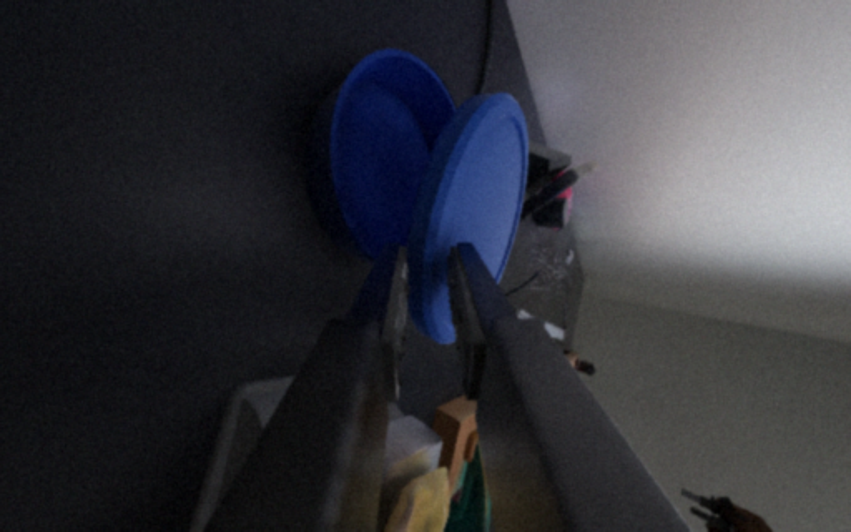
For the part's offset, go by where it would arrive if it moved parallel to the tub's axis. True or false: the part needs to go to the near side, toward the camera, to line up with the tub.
True

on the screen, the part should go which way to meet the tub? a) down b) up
b

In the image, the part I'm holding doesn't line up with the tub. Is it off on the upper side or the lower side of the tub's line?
lower

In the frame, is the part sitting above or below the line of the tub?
Below

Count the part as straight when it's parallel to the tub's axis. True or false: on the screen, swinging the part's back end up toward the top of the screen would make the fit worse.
False

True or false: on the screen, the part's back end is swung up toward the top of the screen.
False

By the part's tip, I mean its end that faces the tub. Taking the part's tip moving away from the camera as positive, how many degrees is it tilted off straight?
-5°

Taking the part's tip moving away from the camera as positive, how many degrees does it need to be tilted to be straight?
5°

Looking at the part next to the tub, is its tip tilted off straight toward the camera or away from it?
Its tip is tilted off toward the camera.
